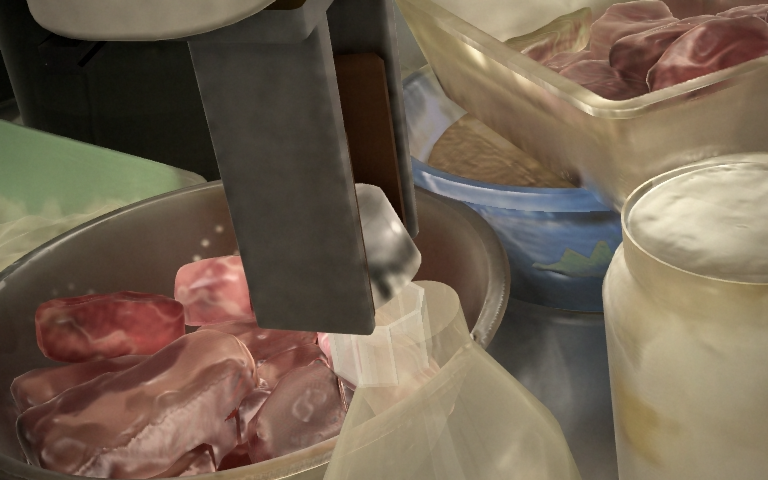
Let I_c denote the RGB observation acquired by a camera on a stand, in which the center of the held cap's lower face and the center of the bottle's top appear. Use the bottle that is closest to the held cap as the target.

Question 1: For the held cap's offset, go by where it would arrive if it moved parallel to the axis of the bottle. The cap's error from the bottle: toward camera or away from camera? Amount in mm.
Toward camera, 2.6 mm.
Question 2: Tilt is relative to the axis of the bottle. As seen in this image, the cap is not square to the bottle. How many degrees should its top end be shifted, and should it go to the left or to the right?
21 degrees, to the right
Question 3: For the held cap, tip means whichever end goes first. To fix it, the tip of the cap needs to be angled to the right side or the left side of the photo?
It needs to be angled to the left side.
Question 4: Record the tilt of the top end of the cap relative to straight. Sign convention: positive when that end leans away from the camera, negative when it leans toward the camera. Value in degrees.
7°
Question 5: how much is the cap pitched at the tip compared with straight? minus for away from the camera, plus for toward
+7°
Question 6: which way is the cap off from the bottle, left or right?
left
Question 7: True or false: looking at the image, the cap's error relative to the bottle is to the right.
False
